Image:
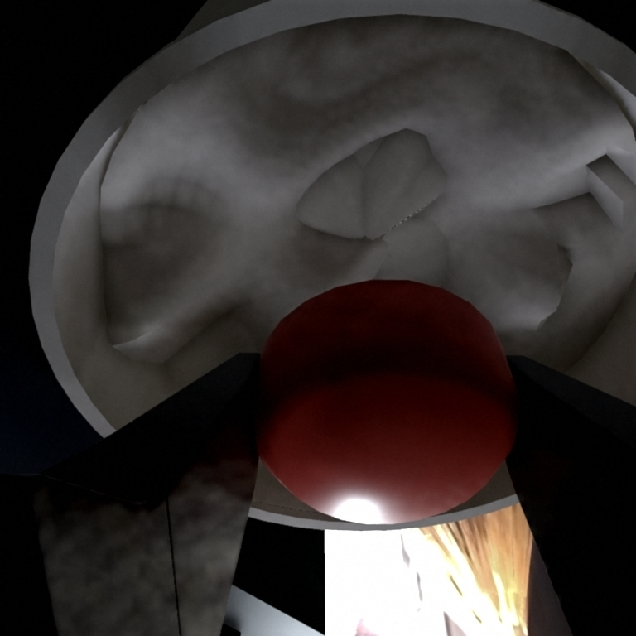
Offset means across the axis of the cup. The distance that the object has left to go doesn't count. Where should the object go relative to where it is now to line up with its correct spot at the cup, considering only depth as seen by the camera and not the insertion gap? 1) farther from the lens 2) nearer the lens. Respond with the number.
2
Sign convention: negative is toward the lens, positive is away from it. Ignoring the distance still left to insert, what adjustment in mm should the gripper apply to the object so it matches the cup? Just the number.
-5.5
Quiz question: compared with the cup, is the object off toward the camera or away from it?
Away from it
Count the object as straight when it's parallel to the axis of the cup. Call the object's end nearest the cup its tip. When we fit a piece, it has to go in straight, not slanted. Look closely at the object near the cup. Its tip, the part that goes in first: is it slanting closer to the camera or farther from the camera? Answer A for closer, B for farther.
B
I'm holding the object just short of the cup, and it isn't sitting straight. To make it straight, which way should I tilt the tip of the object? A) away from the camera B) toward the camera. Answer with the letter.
B
